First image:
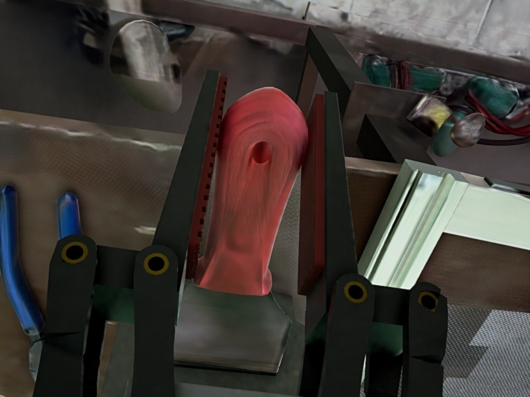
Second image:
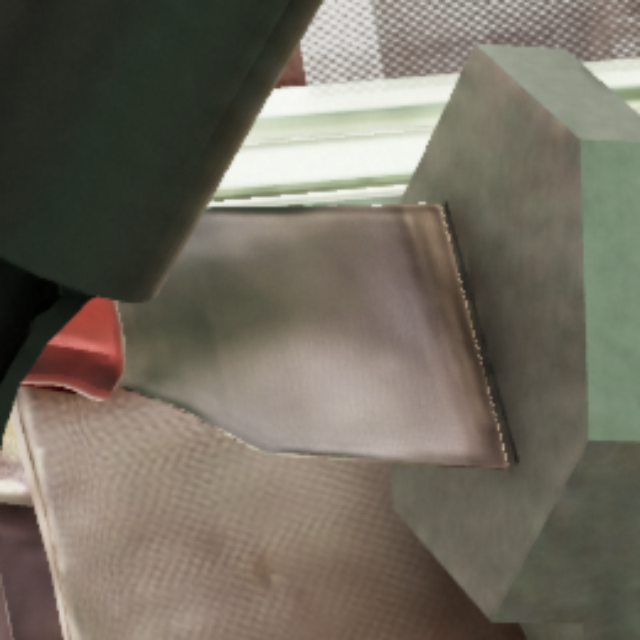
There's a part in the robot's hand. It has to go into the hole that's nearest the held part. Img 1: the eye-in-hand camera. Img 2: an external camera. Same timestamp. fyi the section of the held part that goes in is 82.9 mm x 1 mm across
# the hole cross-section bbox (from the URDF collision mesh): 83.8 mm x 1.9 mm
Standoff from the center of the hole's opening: 0.001 m
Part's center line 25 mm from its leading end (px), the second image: (380, 332)
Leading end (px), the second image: (474, 335)

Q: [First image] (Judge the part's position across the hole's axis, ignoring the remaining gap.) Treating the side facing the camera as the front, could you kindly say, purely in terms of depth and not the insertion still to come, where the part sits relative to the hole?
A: Behind it

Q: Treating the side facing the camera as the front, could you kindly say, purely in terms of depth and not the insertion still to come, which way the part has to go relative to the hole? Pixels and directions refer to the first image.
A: Toward the front
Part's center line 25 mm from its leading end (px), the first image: (216, 346)

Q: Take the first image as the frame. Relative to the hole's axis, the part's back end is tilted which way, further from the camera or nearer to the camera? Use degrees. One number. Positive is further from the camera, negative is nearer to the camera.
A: 1
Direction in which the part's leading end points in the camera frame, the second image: [0.92, 0.02, 0.38]
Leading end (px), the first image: (212, 364)
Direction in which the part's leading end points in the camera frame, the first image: [-0.17, 0.67, 0.72]
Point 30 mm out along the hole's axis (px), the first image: (215, 347)

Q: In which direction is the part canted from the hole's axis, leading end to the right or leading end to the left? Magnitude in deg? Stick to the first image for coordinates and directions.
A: 0°
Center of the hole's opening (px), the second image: (480, 330)
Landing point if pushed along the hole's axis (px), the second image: (476, 335)

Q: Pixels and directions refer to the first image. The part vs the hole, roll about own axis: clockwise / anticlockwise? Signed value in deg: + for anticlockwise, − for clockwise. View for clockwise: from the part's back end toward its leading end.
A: -2

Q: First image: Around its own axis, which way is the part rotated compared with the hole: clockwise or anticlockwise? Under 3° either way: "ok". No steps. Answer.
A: ok
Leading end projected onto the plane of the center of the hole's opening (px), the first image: (212, 364)
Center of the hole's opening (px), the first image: (211, 368)
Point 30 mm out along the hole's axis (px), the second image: (368, 326)
